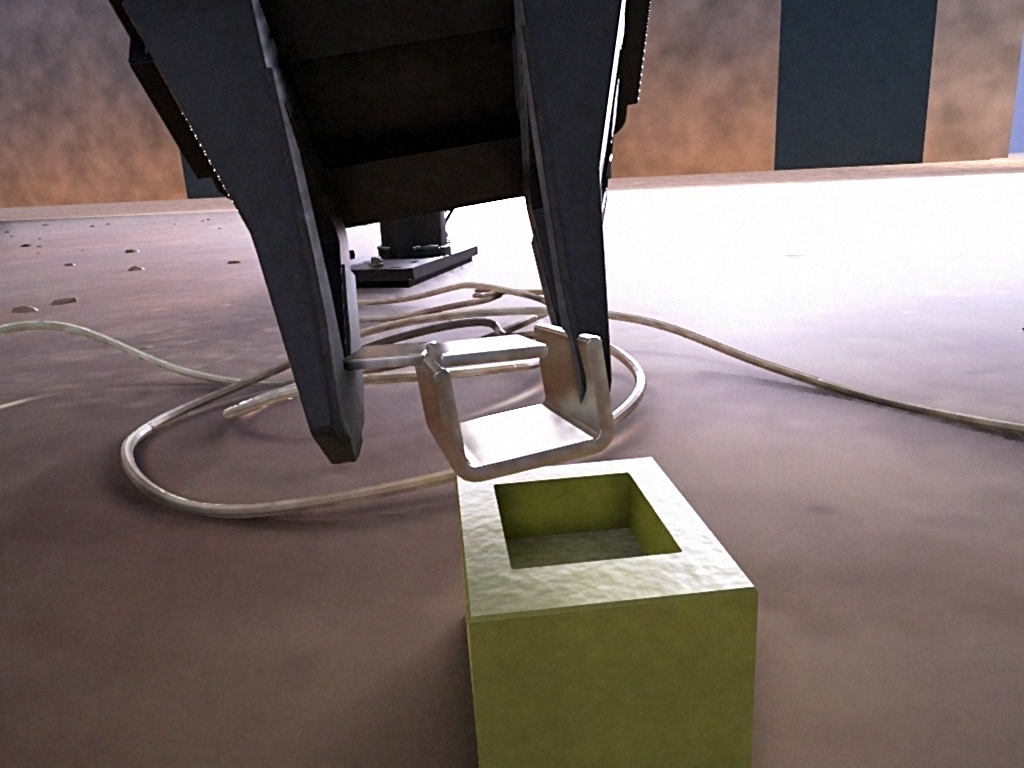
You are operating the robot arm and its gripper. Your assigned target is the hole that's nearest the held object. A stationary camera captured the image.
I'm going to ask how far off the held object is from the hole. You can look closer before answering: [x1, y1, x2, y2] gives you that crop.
[260, 240, 750, 730]
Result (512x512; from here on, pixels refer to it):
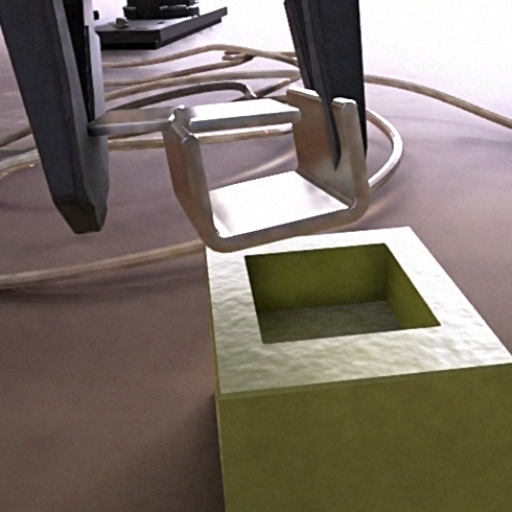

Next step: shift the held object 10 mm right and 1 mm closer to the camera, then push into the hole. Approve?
No. Tilt the held object's top 7° right and 5° closer to the camera, pivoting on its leading end. Turn it 8° clockwise, as seen from its top. Then make that move, and slide it straight in.

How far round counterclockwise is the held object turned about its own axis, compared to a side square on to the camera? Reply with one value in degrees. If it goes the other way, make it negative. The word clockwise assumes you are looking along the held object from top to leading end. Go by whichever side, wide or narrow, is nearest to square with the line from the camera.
11

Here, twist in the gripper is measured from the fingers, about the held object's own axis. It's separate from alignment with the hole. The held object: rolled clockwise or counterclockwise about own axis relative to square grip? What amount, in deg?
Counterclockwise, 9°
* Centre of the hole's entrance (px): (331, 286)
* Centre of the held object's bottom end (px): (266, 214)
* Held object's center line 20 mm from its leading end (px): (244, 95)
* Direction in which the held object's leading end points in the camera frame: [0.18, 0.97, 0.18]
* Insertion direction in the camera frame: [0.05, 0.96, 0.27]
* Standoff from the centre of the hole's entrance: 13 mm
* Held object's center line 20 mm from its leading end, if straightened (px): (260, 95)
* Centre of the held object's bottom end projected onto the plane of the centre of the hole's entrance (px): (270, 287)
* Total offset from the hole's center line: 10 mm
